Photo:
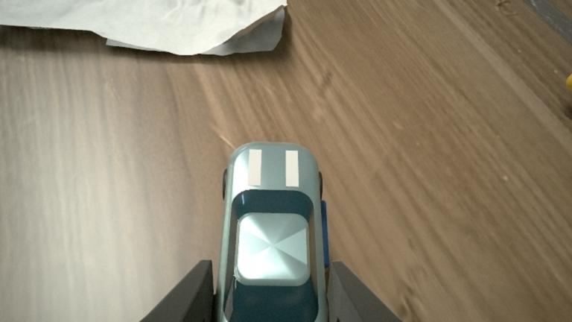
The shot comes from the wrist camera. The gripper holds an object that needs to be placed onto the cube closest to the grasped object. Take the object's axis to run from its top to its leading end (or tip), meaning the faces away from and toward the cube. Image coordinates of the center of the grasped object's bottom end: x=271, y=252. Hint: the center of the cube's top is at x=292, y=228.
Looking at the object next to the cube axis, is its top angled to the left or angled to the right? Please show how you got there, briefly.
Leading end at x=271, y=252
20 mm back along its center line: x=273, y=223
If it were straight, that would be at x=280, y=223
The difference has a component of 7.1 px to the left
At about 3.6 px/mm, that's 7.1 / 3.6 = 2.0 mm
Its top leans asin(2.0 / 20) = 6° that way, so its leading end points to the right
Final answer: Left
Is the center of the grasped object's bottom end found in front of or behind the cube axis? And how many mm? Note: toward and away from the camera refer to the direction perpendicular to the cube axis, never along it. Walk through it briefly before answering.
Leading end at x=271, y=252, cube at x=292, y=228
Gap along the axis ≈ 3.5 mm
Pushed straight on, it lands at x=269, y=256
Its miss has a component of 34.0 px toward the viewer
Scale that way ≈ 2.77 px/mm
Offset = 34.0 / 2.77 = 12.3 mm
Final answer: 12.3 mm in front
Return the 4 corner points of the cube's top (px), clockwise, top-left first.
x=255, y=192, x=327, y=198, x=331, y=267, x=252, y=262
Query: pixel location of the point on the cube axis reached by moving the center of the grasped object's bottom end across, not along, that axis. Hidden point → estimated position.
x=293, y=223
